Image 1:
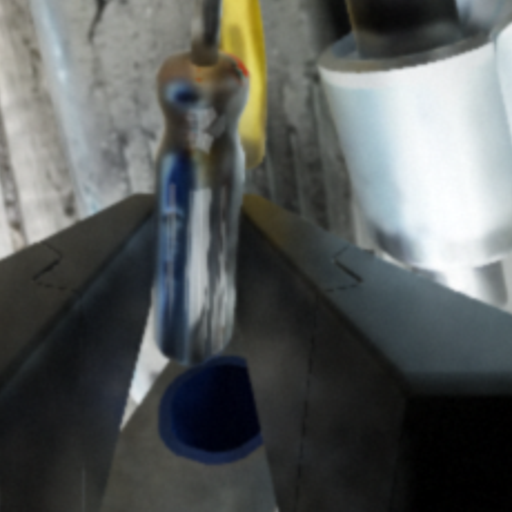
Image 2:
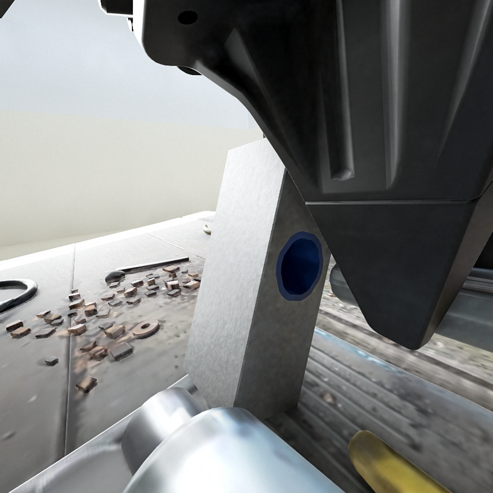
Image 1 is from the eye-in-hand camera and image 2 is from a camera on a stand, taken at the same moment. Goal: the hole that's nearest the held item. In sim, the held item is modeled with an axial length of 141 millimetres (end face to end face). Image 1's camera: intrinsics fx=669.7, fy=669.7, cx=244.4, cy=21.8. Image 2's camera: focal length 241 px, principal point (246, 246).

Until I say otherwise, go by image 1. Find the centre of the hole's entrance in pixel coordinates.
(221, 404)

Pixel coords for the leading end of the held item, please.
(190, 344)

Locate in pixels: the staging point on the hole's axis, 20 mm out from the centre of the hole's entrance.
(208, 312)

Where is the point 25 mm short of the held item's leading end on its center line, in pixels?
(196, 231)

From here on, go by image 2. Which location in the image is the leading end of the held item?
(341, 275)

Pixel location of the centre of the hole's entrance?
(301, 267)

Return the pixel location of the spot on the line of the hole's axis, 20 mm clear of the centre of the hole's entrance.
(356, 282)

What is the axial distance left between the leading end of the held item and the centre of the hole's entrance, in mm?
13

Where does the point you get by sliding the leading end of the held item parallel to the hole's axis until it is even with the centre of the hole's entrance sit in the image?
(309, 267)

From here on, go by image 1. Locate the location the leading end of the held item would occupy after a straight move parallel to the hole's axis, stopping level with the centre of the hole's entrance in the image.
(199, 400)

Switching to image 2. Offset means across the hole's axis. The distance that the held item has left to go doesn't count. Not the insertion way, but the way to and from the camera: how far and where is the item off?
5 mm too far from the camera

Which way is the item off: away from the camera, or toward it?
away

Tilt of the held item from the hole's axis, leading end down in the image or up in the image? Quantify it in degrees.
1° down

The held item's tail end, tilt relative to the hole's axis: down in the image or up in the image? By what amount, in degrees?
1° up

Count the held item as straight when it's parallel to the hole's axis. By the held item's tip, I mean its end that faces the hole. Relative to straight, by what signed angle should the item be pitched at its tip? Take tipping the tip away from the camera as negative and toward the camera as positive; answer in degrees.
+12°

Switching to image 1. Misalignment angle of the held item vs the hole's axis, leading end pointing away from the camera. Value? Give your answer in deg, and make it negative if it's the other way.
8

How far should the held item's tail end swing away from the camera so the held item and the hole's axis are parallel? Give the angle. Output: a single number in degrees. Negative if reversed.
8

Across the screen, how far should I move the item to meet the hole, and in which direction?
4 mm to the right

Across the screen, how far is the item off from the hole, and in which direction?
4 mm to the left
